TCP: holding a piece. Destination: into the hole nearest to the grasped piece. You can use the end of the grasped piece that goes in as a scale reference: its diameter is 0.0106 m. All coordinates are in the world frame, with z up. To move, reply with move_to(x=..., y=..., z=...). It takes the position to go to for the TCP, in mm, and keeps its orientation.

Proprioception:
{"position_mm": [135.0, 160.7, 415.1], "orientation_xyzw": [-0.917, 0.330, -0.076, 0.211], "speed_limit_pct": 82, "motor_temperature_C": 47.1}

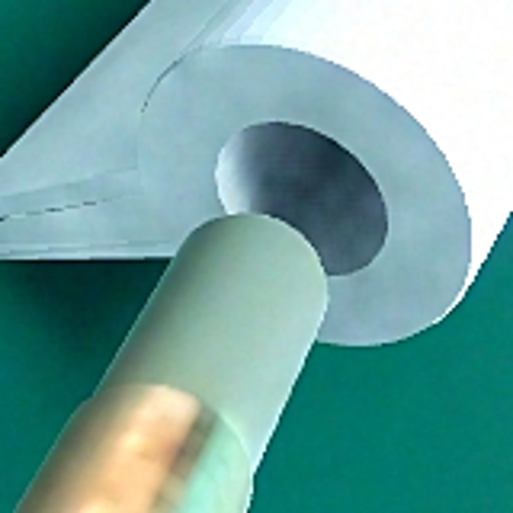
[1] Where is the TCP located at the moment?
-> [135.0, 160.7, 415.1]
